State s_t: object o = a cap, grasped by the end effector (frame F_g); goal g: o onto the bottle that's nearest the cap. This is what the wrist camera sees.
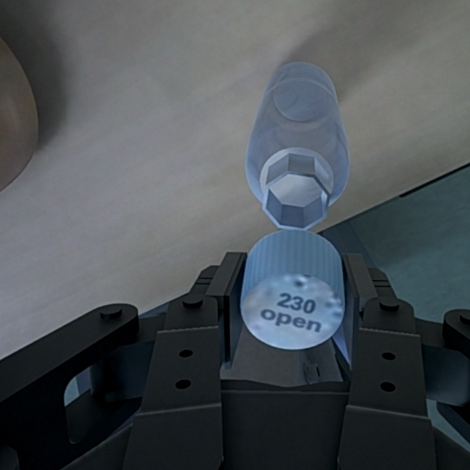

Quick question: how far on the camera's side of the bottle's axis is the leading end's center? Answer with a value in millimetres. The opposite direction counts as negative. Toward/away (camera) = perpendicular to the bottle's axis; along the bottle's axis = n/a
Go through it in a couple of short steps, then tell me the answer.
Leading end at (294, 268), bottle at (296, 202)
Gap along the axis ≈ 31.3 mm
Pushed straight on, it lands at (295, 222)
Its miss has a component of 20.3 px away from the camera
Scale that way ≈ 2.12 px/mm
Offset = 20.3 / 2.12 = 9.6 mm
Answer: -9.6
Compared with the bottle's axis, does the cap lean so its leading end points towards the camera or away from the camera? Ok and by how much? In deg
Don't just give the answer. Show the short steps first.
Leading end at (294, 268)
20 mm back along its center line: (292, 308)
If it were straight, that would be at (292, 306)
The difference has a component of 1.2 px away from the camera
At about 2.48 px/mm, that's 1.2 / 2.48 = 0.5 mm
Its tail end leans asin(0.5 / 20) = 1° that way, so its leading end points towards the camera
Answer: 1° towards
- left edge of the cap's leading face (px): (245, 266)
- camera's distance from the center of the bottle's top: 18.2 cm
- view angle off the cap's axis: 38°
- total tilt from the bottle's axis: 1°
